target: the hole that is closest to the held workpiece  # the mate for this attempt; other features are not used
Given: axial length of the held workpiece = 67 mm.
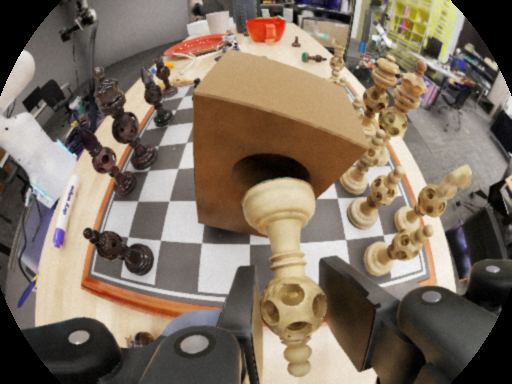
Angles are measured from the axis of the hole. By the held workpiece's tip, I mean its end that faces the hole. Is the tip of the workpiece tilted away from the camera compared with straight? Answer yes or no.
yes

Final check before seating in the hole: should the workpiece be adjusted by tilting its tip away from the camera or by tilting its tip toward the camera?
It should be adjusted by tilting its tip 2° toward the camera.

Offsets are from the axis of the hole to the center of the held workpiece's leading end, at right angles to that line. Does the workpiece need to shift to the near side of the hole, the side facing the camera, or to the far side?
near
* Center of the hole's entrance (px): (270, 181)
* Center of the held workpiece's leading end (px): (277, 197)
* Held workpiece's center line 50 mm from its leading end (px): (297, 329)
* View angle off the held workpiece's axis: 59°
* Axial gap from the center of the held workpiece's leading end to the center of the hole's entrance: 6.6 mm
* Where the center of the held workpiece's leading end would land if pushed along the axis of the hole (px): (278, 184)
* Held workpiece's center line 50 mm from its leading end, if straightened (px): (264, 329)
